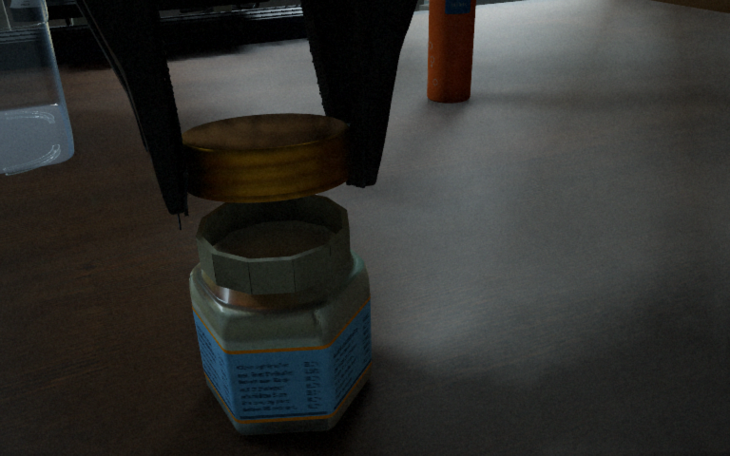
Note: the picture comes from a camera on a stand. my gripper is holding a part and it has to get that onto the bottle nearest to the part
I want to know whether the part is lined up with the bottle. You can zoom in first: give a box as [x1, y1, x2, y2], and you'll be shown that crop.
[140, 50, 440, 350]
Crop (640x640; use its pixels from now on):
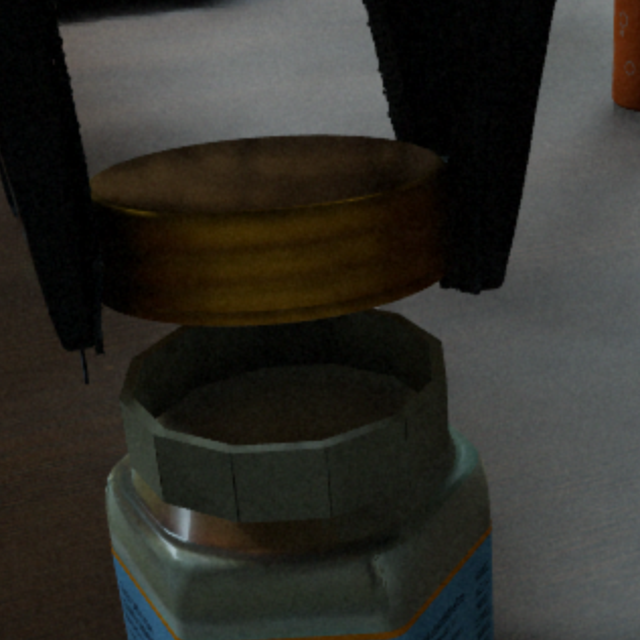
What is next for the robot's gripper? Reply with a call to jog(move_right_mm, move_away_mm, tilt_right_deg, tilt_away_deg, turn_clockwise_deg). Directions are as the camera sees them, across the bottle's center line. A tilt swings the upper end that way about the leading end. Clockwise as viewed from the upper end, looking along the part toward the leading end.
jog(0.0, -11.6, 0, -7, 0)
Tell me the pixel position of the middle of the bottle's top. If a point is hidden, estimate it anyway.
(285,368)
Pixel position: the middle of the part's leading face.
(275,268)
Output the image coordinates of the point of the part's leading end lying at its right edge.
(454,253)
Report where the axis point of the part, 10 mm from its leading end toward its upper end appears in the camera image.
(267,181)
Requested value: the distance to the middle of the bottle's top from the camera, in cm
14.6 cm
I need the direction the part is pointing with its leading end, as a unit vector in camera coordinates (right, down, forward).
[0.04, 0.93, 0.36]
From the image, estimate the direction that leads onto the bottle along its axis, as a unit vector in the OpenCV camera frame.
[0.02, 0.88, 0.47]
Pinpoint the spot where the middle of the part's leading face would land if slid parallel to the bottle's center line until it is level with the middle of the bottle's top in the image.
(281,323)
